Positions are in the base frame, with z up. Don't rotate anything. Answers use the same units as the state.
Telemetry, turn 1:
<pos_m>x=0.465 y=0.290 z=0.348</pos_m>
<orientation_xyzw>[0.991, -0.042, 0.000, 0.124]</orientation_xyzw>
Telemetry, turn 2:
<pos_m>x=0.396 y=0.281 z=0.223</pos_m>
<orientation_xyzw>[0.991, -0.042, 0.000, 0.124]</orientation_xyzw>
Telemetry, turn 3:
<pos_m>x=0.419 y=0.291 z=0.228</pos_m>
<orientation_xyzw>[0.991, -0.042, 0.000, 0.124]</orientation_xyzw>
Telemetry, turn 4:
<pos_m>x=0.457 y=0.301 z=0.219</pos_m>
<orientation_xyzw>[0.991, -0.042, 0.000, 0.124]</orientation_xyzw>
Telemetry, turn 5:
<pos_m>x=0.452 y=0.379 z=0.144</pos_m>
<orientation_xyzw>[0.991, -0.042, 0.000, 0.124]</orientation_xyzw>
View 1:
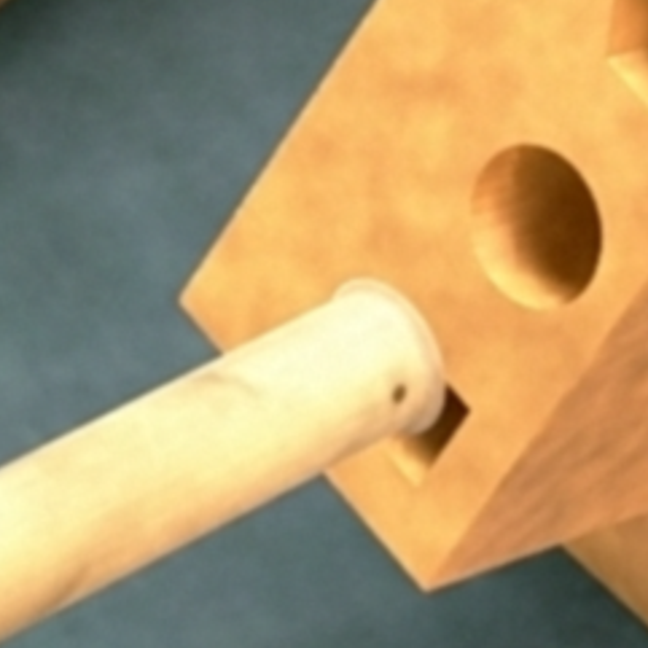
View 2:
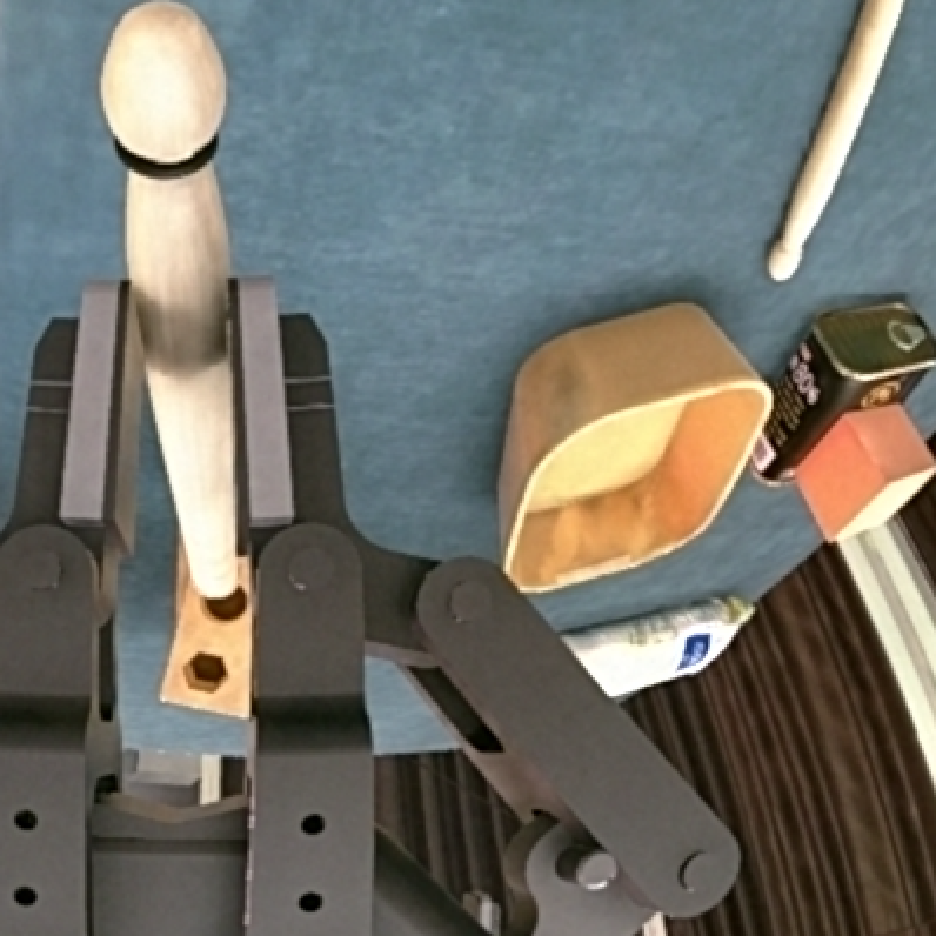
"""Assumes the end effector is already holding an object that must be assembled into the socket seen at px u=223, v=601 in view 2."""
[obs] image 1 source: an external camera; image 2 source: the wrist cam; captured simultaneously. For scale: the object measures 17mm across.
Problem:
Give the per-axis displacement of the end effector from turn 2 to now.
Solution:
x=0.056 y=0.098 z=-0.079
